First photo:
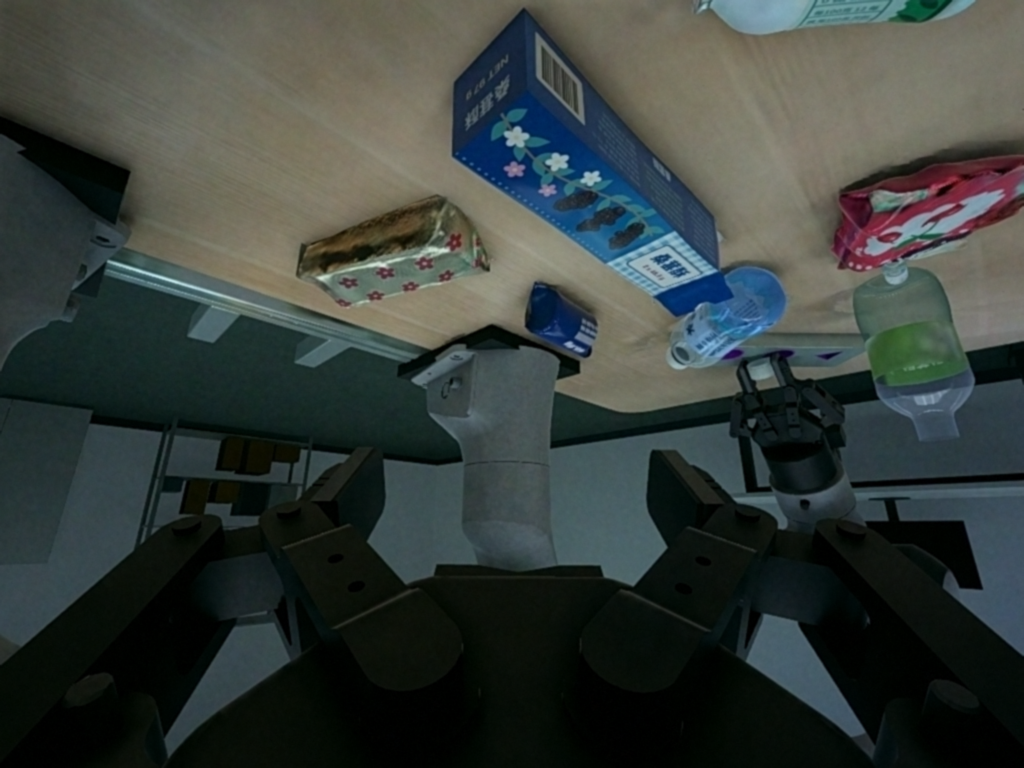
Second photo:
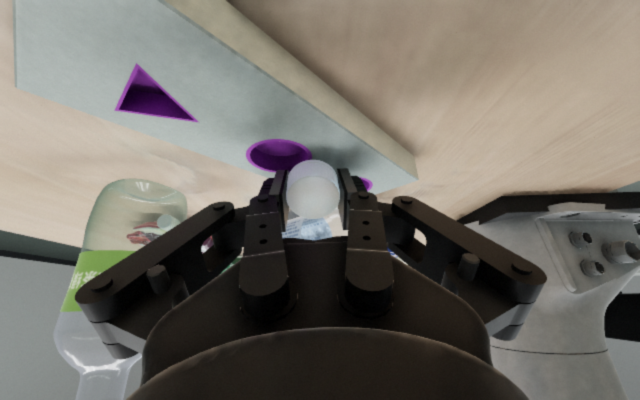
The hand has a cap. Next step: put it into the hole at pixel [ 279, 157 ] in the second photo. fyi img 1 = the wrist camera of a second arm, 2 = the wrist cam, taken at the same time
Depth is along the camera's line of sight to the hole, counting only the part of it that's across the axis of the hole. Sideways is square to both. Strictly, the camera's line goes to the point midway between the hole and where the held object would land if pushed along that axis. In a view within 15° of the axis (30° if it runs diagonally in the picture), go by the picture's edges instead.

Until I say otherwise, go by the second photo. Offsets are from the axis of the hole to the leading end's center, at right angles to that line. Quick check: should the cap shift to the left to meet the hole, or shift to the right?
It should shift to the left.

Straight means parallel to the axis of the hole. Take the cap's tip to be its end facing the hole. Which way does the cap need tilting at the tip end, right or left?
Left

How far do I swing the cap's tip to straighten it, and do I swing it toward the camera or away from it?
34°, toward the camera

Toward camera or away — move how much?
14.0 mm toward the camera.

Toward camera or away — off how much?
14.0 mm away from the camera.

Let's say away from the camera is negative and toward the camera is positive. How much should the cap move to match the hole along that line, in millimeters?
+14.0 mm
